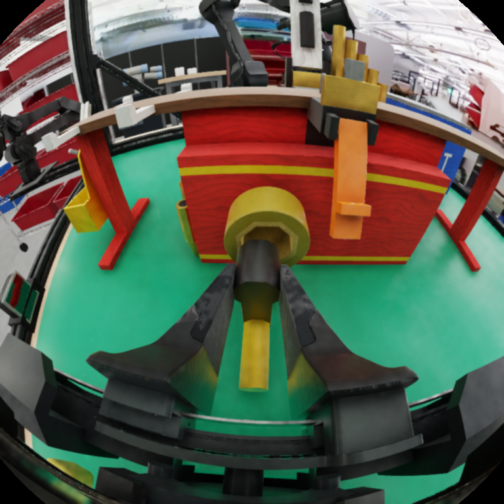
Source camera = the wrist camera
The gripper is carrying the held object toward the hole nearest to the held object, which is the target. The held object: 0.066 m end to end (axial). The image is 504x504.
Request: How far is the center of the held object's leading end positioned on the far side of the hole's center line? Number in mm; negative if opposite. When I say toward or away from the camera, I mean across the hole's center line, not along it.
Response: 3.8
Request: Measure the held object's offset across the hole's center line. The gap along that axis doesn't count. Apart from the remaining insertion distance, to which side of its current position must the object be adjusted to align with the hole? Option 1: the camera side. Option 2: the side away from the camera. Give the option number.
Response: 1
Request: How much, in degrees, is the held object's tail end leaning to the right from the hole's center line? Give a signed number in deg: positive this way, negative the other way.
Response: -1
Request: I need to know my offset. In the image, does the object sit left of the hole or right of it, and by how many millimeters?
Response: Left of it, 4.5 mm
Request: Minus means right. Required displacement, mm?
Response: -4.5 mm
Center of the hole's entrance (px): (266, 245)
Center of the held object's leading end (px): (258, 253)
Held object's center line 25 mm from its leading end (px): (256, 292)
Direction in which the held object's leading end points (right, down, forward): [0.05, -0.72, 0.69]
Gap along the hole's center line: 2.7 mm
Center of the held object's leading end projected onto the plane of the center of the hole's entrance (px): (258, 250)
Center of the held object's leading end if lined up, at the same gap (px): (267, 249)
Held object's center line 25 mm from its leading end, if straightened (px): (257, 292)
